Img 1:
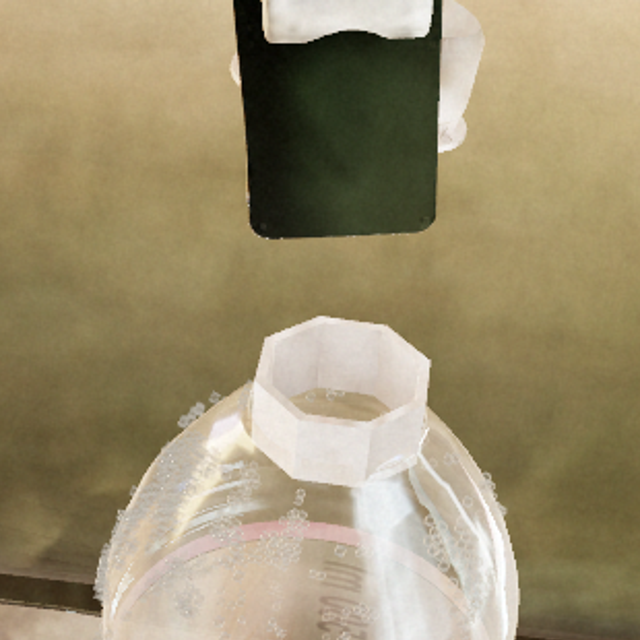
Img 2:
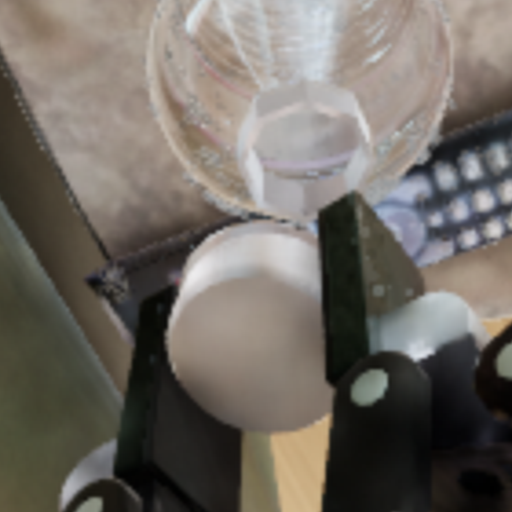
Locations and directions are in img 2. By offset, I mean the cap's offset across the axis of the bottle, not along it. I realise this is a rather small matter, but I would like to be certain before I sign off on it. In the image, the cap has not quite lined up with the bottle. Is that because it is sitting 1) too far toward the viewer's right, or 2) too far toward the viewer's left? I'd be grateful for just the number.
2

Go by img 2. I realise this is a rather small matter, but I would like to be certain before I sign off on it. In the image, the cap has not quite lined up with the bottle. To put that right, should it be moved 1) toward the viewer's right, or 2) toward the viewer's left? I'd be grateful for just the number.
1

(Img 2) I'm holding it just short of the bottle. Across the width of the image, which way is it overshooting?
To the left.

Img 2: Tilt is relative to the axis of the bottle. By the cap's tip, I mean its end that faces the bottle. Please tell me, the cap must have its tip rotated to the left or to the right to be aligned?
To the left.

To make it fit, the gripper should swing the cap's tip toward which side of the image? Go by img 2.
Left

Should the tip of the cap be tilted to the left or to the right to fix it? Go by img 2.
The tip should be tilted to the left.

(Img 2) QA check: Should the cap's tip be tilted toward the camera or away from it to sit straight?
The tip should be tilted 5° toward the camera.

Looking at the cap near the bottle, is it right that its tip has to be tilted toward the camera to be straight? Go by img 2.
Yes

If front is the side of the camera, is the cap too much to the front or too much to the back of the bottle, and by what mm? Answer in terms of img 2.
Too much to the back, 6 mm.

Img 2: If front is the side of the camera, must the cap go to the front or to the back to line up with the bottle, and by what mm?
To the front, 6 mm.
